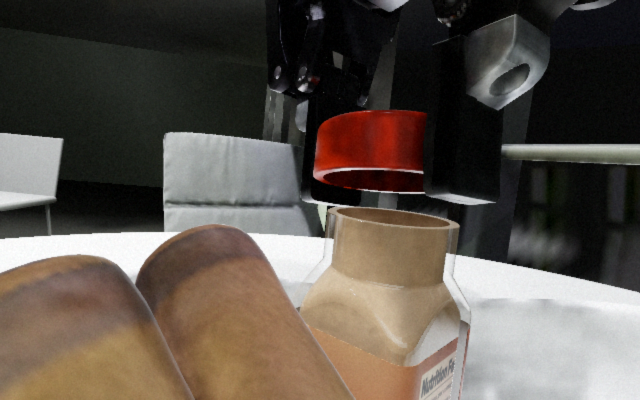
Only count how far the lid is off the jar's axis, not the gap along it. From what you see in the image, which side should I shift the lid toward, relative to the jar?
The right
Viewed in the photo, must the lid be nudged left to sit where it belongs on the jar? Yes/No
No
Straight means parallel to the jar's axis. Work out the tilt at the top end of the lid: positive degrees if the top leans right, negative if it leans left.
-2.4°
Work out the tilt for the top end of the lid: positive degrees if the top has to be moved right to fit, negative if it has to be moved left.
+2.4°
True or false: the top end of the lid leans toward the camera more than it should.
False
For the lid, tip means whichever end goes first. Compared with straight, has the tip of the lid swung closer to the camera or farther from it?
closer
